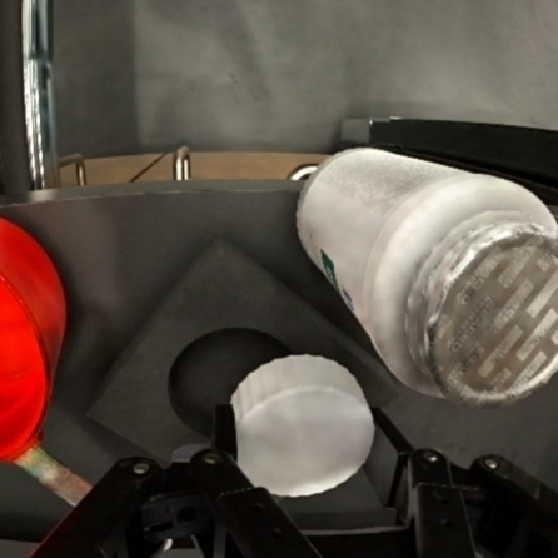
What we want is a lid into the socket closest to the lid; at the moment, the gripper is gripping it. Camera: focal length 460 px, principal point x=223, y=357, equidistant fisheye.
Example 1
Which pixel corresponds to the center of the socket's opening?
x=235, y=388
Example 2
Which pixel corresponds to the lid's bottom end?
x=296, y=414
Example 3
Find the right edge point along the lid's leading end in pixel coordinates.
x=363, y=400
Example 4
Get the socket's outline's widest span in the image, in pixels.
135 px
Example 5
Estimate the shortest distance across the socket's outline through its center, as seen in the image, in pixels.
113 px
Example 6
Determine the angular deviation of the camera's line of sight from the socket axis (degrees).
33 degrees
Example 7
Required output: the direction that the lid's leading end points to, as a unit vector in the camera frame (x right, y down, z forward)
[-0.02, -0.50, 0.86]
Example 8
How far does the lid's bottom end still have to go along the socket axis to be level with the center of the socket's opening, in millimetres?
12.8 mm
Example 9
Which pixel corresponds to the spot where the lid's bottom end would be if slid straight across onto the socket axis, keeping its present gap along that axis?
x=237, y=407
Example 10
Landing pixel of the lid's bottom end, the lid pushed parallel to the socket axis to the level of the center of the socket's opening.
x=290, y=395
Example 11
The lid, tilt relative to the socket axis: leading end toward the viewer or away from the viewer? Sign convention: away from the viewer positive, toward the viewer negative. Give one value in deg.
-1
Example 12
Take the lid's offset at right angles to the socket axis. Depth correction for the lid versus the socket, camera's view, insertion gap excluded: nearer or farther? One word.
nearer
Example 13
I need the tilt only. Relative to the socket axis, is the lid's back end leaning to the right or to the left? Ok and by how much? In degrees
Left, 1 degree
